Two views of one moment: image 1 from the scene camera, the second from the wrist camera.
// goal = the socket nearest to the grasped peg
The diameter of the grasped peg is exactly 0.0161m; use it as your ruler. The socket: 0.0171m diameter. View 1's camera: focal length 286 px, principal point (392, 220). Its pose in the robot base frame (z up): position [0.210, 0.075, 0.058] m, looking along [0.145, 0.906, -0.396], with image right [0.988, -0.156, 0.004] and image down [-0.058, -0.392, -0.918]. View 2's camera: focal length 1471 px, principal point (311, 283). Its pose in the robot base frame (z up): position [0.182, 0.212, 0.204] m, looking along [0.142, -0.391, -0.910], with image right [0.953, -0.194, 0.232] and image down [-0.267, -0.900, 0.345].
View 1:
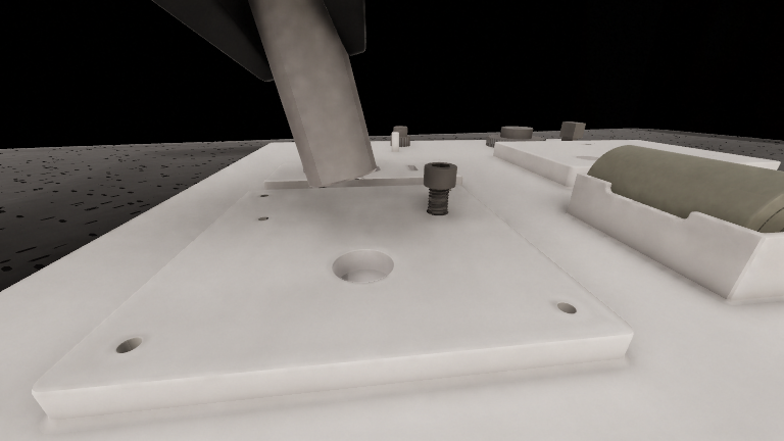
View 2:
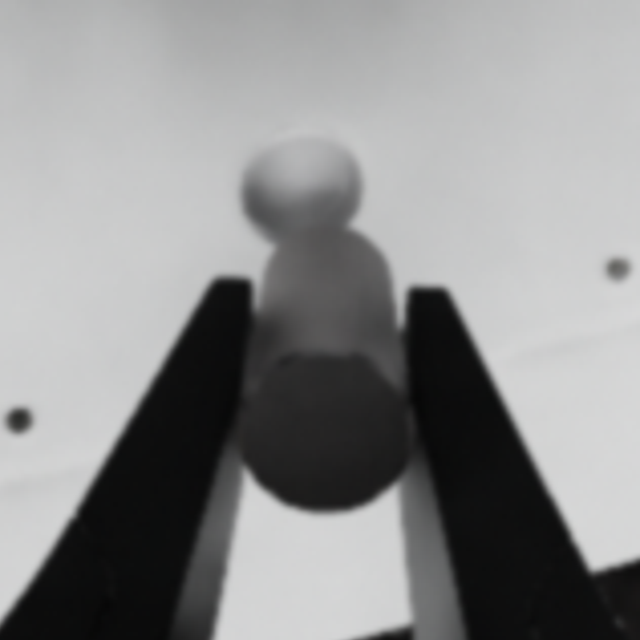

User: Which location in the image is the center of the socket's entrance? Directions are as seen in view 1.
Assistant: (363, 264)
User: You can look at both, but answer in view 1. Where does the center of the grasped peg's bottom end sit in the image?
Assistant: (343, 178)
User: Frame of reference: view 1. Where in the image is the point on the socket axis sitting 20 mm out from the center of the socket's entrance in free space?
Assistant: (360, 197)
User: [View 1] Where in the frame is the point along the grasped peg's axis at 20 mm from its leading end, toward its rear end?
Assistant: (317, 87)
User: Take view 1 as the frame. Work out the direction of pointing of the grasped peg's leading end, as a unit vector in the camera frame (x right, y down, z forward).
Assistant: [0.23, 0.93, 0.29]
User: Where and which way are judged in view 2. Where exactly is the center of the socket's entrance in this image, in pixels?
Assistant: (302, 190)
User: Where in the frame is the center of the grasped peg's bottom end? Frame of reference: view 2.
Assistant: (327, 287)
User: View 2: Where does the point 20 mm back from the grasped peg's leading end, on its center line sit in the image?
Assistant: (326, 336)
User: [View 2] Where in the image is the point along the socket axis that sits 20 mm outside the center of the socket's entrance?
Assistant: (338, 235)
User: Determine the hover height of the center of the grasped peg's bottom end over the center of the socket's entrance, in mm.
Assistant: 26
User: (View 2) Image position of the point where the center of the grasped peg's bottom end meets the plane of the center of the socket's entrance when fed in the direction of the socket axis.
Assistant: (281, 222)
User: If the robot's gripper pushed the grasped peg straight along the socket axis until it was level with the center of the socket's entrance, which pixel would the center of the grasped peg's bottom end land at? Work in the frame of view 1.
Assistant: (350, 272)
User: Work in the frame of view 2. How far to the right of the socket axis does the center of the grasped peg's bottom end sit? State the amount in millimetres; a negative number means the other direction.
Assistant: -3
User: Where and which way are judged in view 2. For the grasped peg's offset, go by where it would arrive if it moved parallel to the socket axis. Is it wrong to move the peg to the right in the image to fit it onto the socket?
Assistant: No
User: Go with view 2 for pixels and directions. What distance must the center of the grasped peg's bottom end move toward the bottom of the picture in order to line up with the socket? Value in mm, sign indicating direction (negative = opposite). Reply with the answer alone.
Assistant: -4
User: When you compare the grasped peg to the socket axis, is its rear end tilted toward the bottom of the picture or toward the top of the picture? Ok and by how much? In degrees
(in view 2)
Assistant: 5 deg up
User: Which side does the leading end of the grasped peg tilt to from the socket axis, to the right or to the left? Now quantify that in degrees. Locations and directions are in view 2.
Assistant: 14 deg right
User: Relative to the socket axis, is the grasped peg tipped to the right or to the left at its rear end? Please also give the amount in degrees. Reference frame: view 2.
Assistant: 14 deg left
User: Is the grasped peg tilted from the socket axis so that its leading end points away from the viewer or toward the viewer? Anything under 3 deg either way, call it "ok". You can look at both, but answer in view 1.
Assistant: toward
